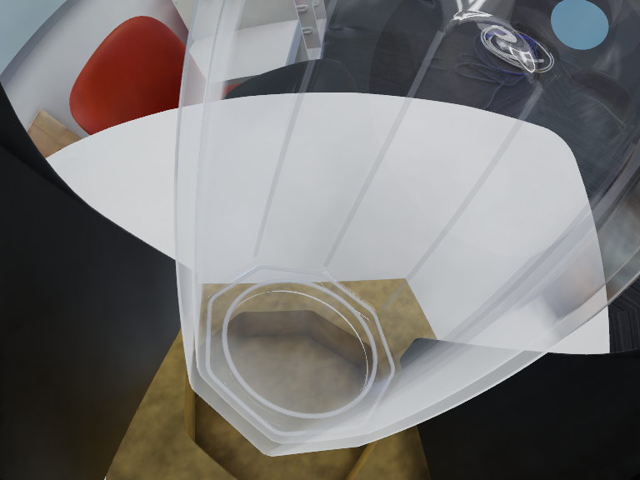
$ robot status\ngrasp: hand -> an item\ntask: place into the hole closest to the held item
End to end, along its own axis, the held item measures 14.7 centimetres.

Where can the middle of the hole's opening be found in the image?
[287, 389]
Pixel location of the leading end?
[296, 352]
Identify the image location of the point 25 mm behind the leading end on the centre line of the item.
[325, 307]
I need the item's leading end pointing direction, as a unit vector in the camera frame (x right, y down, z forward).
[-0.35, 0.73, 0.58]
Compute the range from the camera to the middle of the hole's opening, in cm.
10.6 cm
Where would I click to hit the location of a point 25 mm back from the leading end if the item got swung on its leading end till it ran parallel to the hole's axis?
[306, 303]
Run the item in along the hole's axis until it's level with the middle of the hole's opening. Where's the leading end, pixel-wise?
[293, 370]
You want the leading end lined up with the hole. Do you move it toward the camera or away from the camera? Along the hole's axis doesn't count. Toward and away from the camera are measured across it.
Toward
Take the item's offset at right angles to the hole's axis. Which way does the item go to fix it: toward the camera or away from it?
Toward the camera, 8 mm.
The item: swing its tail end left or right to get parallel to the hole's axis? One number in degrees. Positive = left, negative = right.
11
